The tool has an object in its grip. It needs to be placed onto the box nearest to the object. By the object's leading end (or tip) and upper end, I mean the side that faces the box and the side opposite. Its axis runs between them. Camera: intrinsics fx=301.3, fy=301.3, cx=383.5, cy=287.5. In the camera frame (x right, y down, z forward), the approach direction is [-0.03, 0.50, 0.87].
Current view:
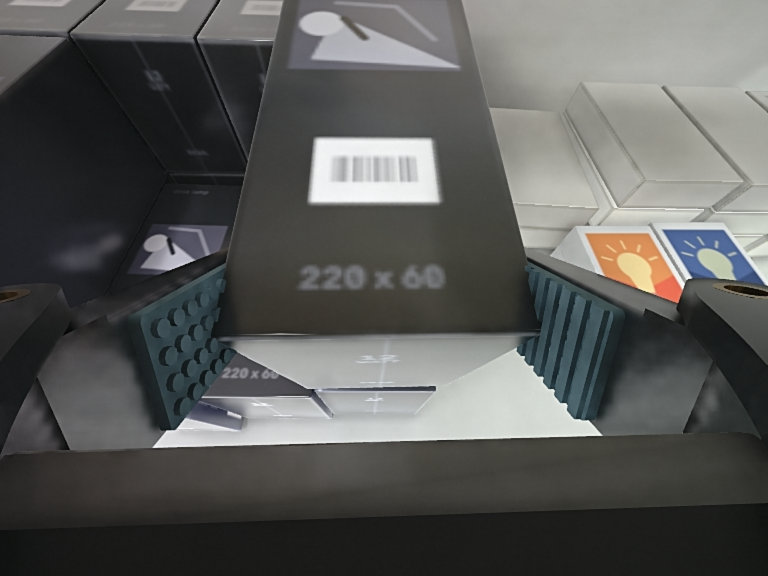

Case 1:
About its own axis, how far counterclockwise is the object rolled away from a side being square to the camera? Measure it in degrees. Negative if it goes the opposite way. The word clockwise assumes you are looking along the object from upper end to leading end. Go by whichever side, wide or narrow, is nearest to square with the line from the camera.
1
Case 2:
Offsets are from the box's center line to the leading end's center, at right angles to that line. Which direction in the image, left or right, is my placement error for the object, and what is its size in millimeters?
Left, 1 mm
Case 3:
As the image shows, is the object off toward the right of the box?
No
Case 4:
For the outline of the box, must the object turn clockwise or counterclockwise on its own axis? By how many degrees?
1° clockwise
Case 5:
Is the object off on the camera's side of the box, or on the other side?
the camera's side
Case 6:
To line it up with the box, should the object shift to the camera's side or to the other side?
the other side
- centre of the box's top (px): [376, 262]
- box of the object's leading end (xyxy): [306, 134, 447, 389]
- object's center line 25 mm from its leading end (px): [375, 211]
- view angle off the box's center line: 35°
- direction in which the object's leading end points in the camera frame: [-0.03, 0.41, 0.91]
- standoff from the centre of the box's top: 35 mm
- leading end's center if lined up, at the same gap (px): [377, 232]
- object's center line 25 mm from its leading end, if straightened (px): [375, 208]
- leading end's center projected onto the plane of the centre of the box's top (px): [374, 266]
